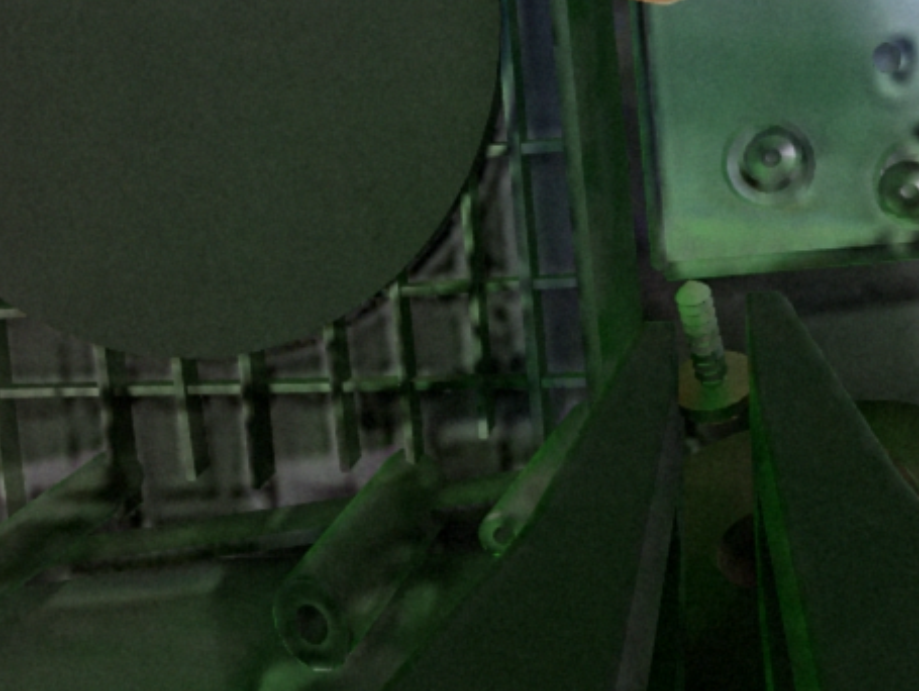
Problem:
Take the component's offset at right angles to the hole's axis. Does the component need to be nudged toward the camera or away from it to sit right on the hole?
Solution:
Toward it

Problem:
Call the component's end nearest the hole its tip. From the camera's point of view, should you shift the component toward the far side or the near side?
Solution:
The near side

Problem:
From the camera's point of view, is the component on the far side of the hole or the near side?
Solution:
The far side

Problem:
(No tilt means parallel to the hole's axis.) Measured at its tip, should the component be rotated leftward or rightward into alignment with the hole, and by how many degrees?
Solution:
Rightward, 5°

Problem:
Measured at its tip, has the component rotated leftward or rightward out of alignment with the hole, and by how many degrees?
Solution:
Leftward, 5°
